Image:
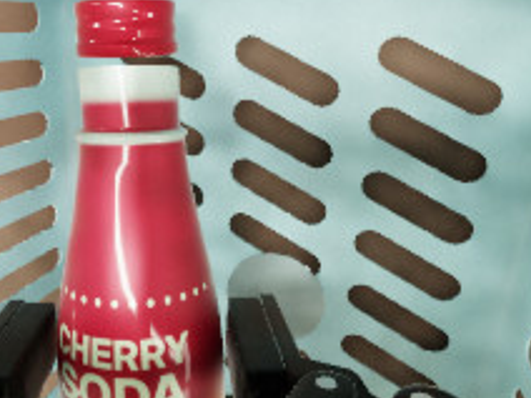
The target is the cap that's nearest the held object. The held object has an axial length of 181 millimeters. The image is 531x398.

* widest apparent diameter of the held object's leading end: 100 px
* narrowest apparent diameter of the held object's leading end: 7 px
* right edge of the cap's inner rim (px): (173, 54)
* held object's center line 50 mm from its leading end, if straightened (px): (138, 229)
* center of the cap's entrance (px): (128, 55)
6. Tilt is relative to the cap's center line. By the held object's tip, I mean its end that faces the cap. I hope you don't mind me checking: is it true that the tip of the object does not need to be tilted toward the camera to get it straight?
No
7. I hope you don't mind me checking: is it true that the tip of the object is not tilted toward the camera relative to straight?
Yes
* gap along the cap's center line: 3.1 mm
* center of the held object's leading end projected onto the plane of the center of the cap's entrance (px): (128, 58)
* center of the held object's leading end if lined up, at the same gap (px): (128, 65)
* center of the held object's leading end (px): (129, 69)
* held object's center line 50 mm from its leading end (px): (136, 235)
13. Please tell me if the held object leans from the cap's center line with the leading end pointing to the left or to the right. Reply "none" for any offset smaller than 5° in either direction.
none
